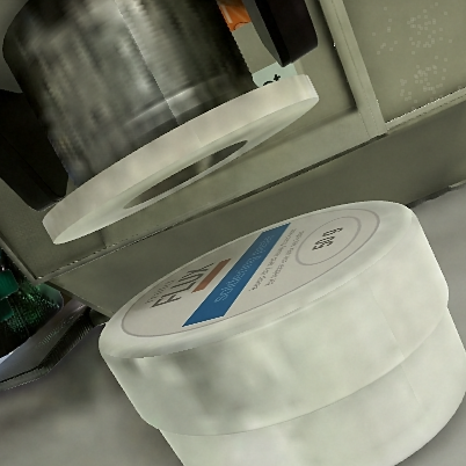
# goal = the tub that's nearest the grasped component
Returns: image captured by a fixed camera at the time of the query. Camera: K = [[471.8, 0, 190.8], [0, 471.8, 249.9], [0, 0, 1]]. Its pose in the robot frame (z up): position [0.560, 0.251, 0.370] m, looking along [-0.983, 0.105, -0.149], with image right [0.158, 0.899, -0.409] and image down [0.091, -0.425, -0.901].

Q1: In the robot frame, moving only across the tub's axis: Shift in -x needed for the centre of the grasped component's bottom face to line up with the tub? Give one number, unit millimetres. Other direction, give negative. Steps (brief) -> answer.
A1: Move right ≈ 3.4 mm, along [0.18, 0.98, 0.00]
Move away from the camera ≈ 3.3 mm, along [-0.98, 0.18, 0.00]
x: 3.4 × 0.18 + 3.3 × -0.98 = -2.6 mm
So: 2.6
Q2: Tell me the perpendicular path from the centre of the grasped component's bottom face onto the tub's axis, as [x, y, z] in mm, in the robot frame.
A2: [-2.6, 4.0, 0.0]
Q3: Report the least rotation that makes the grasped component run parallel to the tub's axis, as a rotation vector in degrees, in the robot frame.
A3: [-3, 6, 0]
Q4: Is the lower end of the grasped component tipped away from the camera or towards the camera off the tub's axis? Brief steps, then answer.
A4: Lower end at [185, 175]
30 mm back along its center line: [107, 30]
If it were straight, that would be at [115, 19]
The difference has a component of 4.9 px away from the camera
At about 1.94 px/mm, that's 4.9 / 1.94 = 2.5 mm
Its tail end leans asin(2.5 / 30) = 5° that way, so its lower end points towards the camera
So: Towards
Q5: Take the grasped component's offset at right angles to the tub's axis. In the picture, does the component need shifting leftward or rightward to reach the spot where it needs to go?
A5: It needs shifting rightward.
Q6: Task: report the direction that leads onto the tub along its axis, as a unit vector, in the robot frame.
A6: [0.00, 0.00, -1.00]
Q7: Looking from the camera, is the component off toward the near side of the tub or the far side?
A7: Near side
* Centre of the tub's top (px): [243, 263]
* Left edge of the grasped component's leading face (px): [60, 243]
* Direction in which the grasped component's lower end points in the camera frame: [0.47, 0.88, 0.06]
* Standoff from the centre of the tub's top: 20.5 mm
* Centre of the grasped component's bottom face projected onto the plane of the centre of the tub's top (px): [228, 273]
